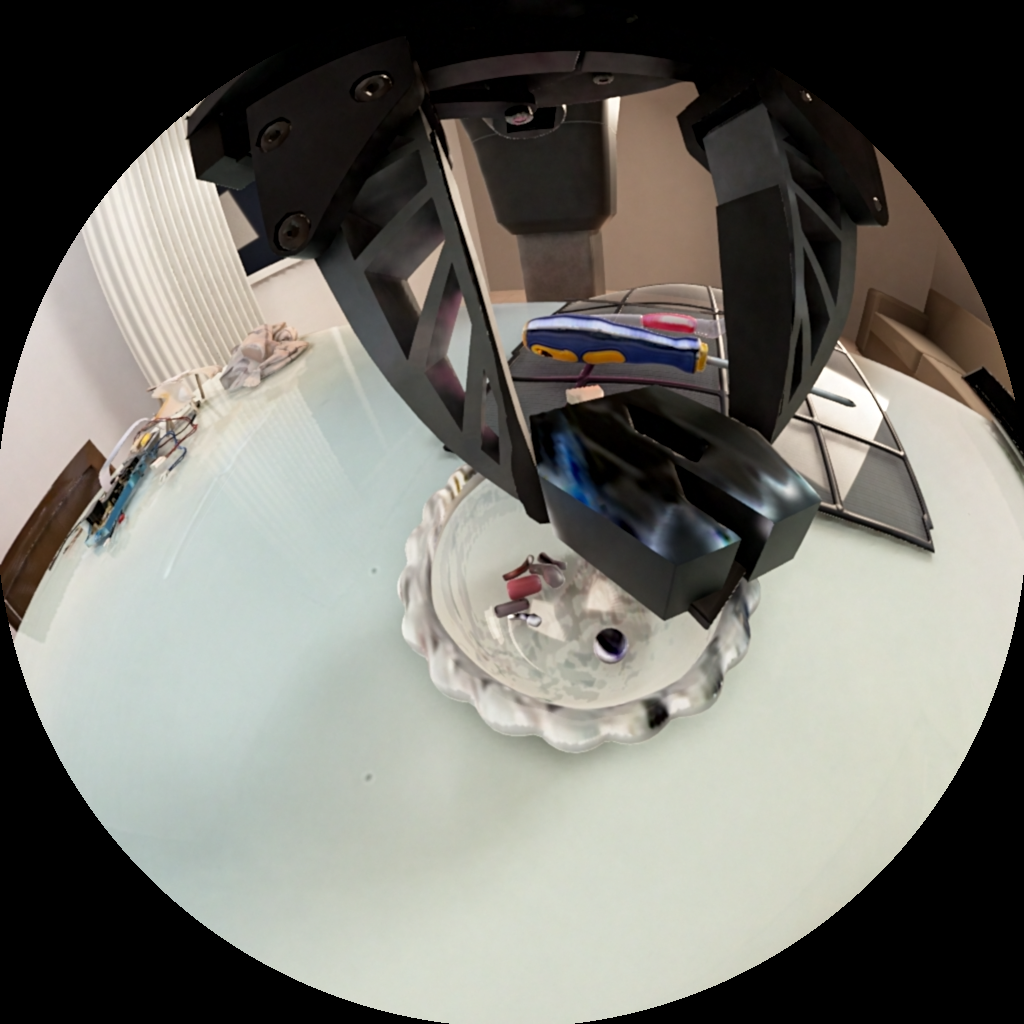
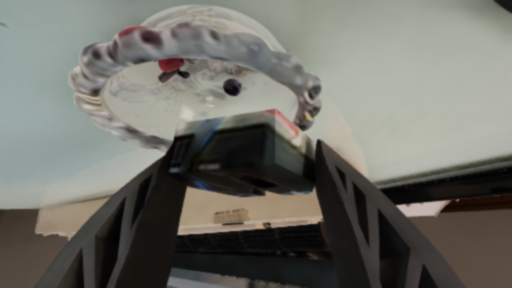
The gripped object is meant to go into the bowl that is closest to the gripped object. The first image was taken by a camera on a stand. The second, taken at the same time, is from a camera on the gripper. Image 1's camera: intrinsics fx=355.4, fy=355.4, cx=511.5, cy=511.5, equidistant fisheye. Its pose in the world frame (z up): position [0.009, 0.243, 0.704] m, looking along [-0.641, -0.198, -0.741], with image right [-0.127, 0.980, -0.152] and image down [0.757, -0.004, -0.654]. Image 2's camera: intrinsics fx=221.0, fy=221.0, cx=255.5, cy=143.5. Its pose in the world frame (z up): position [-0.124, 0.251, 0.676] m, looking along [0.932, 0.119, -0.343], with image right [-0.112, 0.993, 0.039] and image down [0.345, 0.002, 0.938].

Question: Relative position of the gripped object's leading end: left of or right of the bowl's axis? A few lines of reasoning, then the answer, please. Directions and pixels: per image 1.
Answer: Leading end at [659, 512], bowl at [580, 540]
Gap along the axis ≈ 8.5 mm
Pushed straight in, it lands at [653, 536]
Its miss has a component of 72.0 px right
Scale that way ≈ 4.26 px/mm
Offset = 72.0 / 4.26 = 16.9 mm
So: Right

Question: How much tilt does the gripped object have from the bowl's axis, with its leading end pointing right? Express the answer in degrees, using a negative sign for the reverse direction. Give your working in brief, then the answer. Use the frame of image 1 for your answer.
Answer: Leading end at [659, 512]
10 mm back along its center line: [664, 477]
If it were straight, that would be at [666, 479]
The difference has a component of 2.3 px left
At about 4.95 px/mm, that's 2.3 / 4.95 = 0.5 mm
Its rear end leans asin(0.5 / 10) = 3° that way, so its leading end points right
So: 3

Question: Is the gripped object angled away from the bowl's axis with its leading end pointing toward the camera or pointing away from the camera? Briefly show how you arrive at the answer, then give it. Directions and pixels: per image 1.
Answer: Leading end at [659, 512]
10 mm back along its center line: [664, 477]
If it were straight, that would be at [666, 479]
The difference has a component of 1.4 px away from the camera
At about 3.5 px/mm, that's 1.4 / 3.5 = 0.4 mm
Its rear end leans asin(0.4 / 10) = 2° that way, so its leading end points toward the camera
So: Toward
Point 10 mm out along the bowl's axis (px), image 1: [580, 511]
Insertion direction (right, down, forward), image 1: [0.15, 0.65, 0.74]
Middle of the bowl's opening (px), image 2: [210, 125]
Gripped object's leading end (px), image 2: [253, 144]
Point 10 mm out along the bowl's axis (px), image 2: [209, 149]
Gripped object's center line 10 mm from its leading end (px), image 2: [253, 168]
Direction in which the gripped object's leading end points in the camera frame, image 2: [0.00, -0.92, 0.39]
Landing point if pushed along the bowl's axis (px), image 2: [252, 125]
